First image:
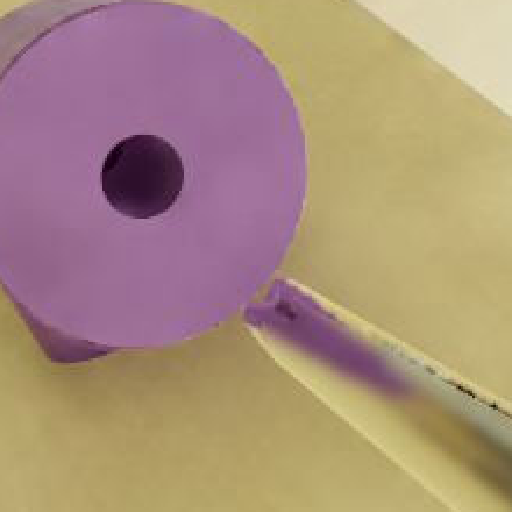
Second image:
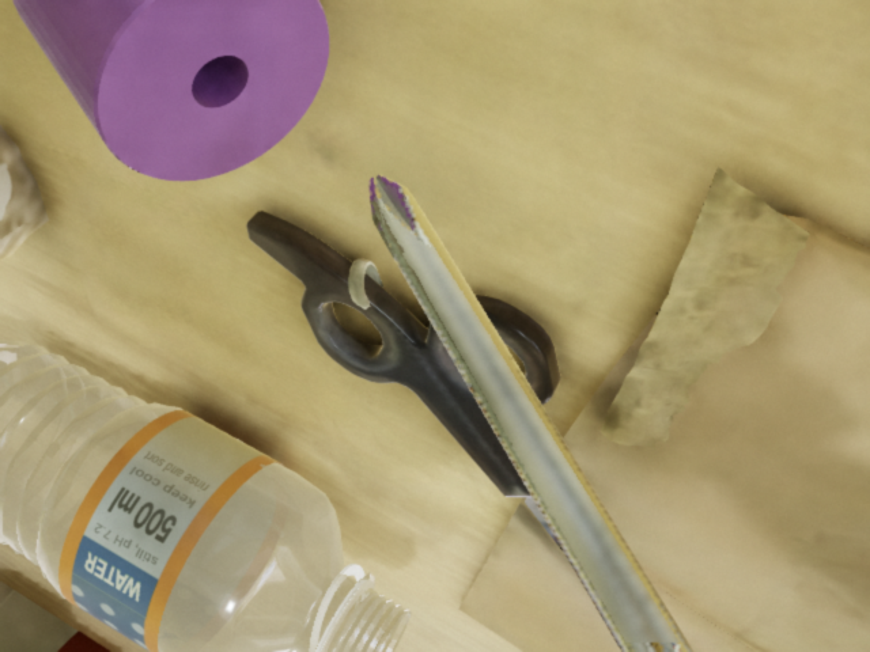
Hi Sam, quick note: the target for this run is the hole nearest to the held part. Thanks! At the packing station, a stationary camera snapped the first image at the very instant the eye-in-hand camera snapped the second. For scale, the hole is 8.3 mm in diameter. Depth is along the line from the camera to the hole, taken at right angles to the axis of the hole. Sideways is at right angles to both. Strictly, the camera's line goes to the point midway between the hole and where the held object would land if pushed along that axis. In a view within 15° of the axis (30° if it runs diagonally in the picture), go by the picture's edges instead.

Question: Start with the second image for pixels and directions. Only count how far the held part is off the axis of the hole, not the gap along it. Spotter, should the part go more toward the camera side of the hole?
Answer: Yes
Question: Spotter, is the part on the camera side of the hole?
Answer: No
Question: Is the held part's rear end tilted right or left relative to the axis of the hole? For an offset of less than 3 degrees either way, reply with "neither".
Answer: Left
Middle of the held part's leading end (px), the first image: (269, 308)
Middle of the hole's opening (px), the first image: (142, 176)
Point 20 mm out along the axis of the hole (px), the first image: (199, 210)
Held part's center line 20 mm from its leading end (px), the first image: (332, 351)
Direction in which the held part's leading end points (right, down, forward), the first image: [-0.12, 0.02, 0.99]
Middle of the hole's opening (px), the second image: (220, 82)
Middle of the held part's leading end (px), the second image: (376, 181)
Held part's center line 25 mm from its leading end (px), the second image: (468, 335)
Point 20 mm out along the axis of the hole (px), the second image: (295, 176)
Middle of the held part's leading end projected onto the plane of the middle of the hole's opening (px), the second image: (277, 64)
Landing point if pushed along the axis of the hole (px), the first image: (186, 249)
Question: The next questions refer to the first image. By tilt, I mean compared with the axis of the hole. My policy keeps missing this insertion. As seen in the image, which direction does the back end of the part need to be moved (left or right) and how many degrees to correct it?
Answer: Right, 6.1 degrees
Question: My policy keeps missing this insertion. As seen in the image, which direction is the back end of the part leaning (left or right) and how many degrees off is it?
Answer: Left, 6.1 degrees
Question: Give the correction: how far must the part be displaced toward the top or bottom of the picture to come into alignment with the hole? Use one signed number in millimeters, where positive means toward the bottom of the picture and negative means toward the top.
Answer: -7.4 mm
